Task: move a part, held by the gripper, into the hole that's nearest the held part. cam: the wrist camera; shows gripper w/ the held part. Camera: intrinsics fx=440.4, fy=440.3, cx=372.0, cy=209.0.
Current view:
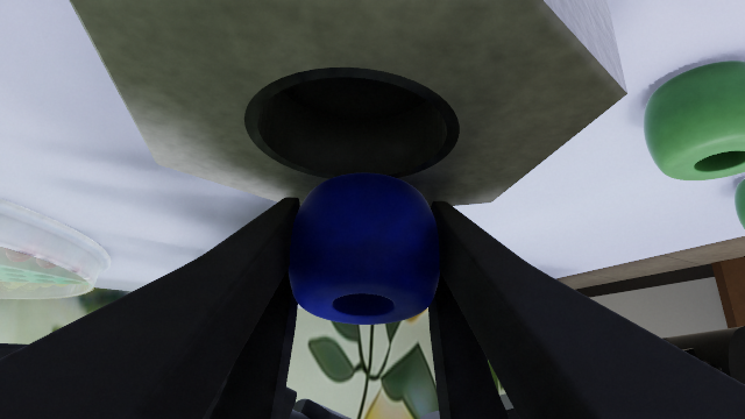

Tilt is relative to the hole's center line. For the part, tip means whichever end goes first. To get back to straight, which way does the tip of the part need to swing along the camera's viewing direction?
Toward the camera
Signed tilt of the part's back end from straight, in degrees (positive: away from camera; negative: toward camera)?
-11°
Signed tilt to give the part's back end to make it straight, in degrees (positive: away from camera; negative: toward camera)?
+11°
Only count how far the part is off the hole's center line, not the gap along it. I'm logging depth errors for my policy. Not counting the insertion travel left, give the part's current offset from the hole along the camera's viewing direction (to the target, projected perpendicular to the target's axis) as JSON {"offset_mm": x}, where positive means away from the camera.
{"offset_mm": 20.7}
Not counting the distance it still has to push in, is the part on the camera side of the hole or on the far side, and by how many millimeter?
On the far side, 20.7 mm.
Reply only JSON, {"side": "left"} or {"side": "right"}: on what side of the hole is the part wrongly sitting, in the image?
{"side": "right"}
